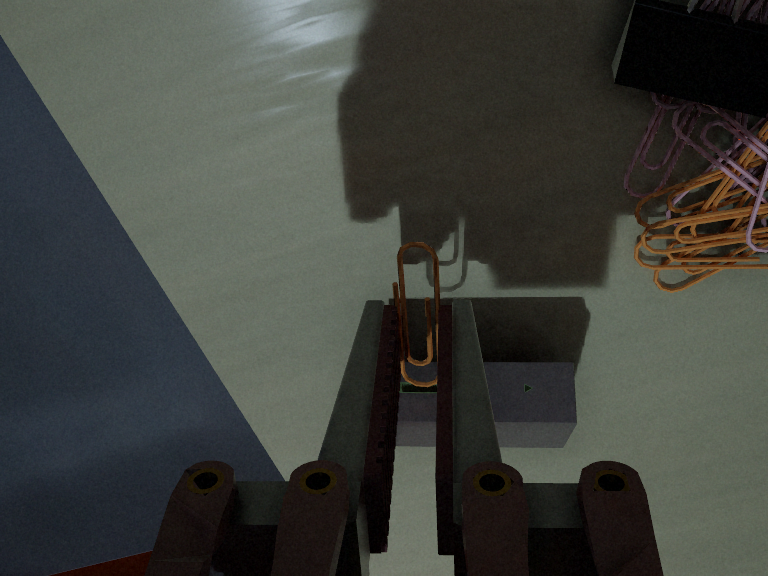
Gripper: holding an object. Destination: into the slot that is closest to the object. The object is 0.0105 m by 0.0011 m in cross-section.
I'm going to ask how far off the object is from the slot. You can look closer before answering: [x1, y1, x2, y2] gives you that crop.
[330, 260, 500, 430]
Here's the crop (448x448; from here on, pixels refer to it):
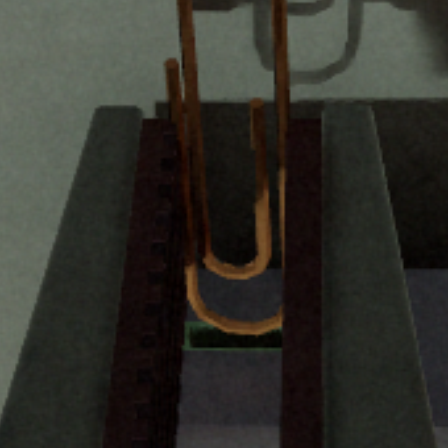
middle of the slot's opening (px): [249, 336]
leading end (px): [243, 331]
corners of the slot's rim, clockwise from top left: [188, 324], [310, 325], [310, 348], [187, 348]
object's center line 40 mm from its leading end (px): [223, 19]
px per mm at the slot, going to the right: 10.5

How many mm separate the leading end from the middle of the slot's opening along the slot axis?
Hard to tell from nearly end-on: roughly 0 to 23 mm. A side view would settle it.
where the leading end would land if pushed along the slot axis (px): [245, 345]
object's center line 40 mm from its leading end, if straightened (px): [223, 196]
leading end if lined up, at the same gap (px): [247, 322]

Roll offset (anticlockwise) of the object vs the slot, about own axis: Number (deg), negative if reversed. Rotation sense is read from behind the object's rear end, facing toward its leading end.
-6

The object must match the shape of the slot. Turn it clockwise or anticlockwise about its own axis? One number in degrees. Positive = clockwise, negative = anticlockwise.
-6

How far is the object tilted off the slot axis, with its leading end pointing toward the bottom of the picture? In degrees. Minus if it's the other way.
24

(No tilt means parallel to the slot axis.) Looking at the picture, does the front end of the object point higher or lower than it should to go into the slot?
lower

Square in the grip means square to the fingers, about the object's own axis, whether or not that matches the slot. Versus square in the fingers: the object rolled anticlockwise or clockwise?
clockwise

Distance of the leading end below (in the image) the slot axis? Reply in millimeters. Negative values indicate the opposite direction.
0.9
